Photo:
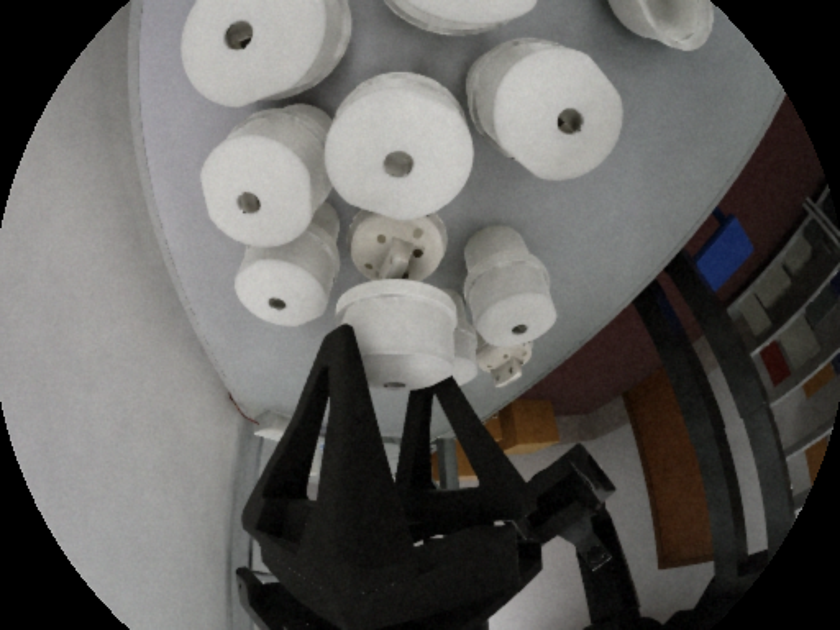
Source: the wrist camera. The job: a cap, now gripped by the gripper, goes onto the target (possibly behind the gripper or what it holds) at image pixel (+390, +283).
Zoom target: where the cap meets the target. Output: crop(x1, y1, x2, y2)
crop(270, 230, 480, 440)
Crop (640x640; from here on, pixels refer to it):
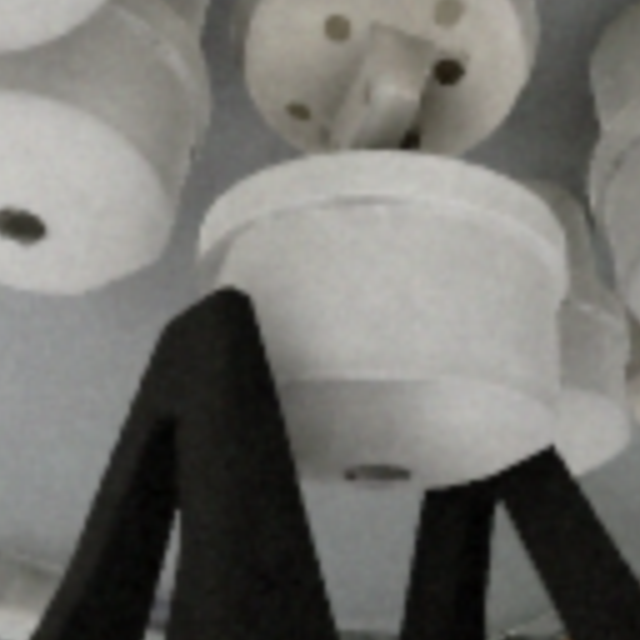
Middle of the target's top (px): (366, 164)
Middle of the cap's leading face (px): (382, 255)
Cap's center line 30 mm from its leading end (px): (378, 465)
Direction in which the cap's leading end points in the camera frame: [-0.02, -0.88, 0.48]
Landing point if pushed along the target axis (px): (382, 210)

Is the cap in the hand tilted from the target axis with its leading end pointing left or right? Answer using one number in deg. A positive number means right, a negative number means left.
0.9

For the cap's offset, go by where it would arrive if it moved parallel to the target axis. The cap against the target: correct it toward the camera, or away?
toward the camera

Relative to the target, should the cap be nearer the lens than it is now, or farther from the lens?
Nearer

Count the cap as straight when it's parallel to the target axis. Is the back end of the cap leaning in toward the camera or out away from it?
away
